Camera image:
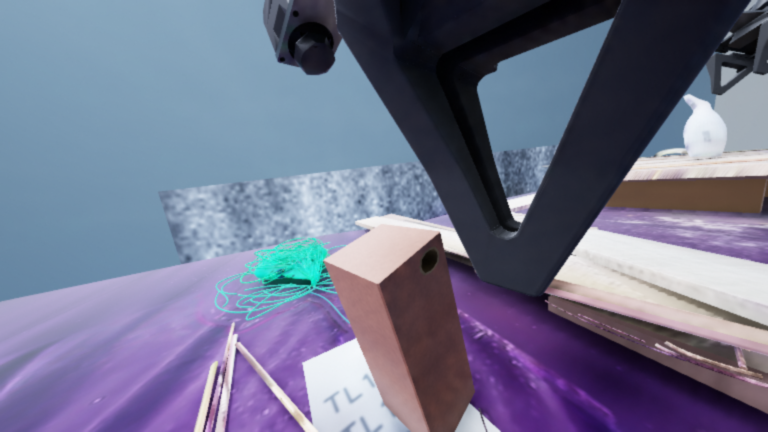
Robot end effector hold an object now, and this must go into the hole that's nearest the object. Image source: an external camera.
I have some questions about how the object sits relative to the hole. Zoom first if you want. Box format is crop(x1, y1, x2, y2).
crop(410, 140, 670, 400)
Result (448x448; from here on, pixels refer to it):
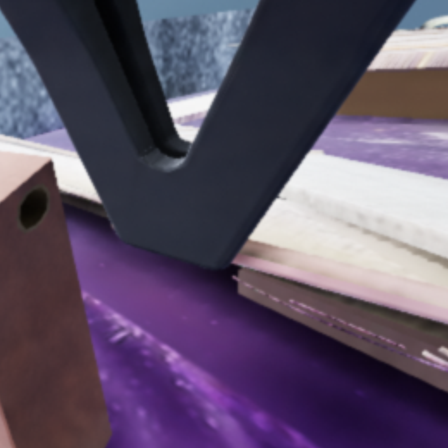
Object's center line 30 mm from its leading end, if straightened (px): [378, 278]
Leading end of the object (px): [117, 218]
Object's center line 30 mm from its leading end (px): [377, 286]
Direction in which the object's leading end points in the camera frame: [-0.70, -0.10, 0.71]

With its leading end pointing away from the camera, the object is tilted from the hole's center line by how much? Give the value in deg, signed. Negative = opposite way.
-2.8
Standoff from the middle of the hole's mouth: 18 mm

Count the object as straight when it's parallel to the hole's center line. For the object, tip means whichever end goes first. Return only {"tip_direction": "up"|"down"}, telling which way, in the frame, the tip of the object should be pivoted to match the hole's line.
{"tip_direction": "down"}

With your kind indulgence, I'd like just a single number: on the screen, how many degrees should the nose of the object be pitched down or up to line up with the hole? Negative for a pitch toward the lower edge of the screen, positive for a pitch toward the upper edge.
-1.8°
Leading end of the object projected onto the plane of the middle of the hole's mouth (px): [32, 198]

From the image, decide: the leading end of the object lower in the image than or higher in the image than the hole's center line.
Higher

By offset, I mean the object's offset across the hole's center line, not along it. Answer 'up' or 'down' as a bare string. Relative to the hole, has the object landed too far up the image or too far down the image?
up
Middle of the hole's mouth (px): [34, 207]
